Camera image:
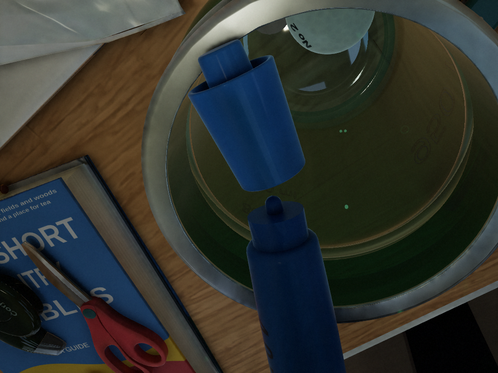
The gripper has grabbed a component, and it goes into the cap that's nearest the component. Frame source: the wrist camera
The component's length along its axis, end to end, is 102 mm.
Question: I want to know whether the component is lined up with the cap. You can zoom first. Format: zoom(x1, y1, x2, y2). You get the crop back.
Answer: zoom(130, 90, 390, 350)
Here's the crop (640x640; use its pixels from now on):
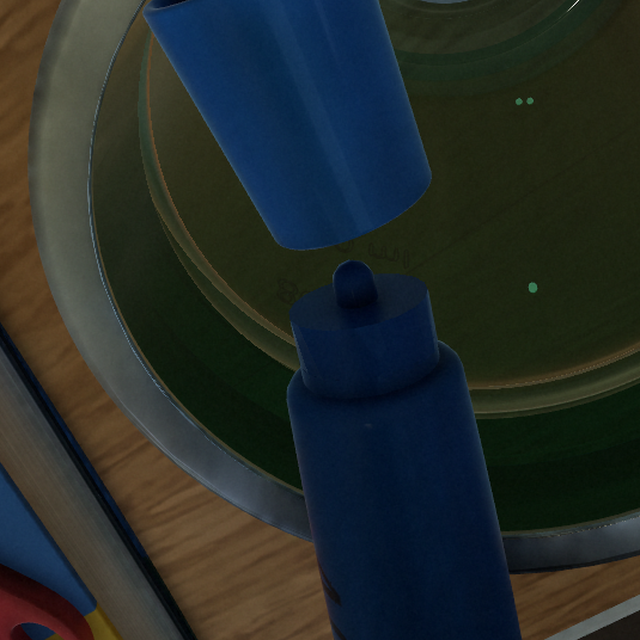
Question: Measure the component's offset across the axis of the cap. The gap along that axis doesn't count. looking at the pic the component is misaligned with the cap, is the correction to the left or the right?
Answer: to the right
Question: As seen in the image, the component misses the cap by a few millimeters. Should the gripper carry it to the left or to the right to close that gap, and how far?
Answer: To the right, 2.2 mm
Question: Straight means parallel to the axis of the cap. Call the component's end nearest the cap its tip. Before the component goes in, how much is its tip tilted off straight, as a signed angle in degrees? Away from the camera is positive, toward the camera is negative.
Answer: +4°
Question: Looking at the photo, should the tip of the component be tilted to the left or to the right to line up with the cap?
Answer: To the left.
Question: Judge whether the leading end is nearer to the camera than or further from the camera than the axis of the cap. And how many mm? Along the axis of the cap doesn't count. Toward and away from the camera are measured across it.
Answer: further, 0.3 mm
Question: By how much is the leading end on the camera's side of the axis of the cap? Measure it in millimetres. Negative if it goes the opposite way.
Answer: -0.3
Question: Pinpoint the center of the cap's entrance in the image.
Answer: (353, 206)
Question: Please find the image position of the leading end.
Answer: (349, 261)
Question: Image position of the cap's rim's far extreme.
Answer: (342, 183)
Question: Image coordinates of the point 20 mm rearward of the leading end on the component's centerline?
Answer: (391, 463)
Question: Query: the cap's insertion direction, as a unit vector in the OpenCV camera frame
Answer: [-0.40, -0.85, -0.35]
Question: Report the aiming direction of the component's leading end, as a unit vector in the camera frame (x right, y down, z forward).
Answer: [-0.21, -0.93, -0.29]
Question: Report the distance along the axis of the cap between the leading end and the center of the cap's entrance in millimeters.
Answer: 4.6 mm
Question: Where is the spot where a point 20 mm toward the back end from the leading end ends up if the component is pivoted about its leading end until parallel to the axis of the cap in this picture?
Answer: (431, 441)
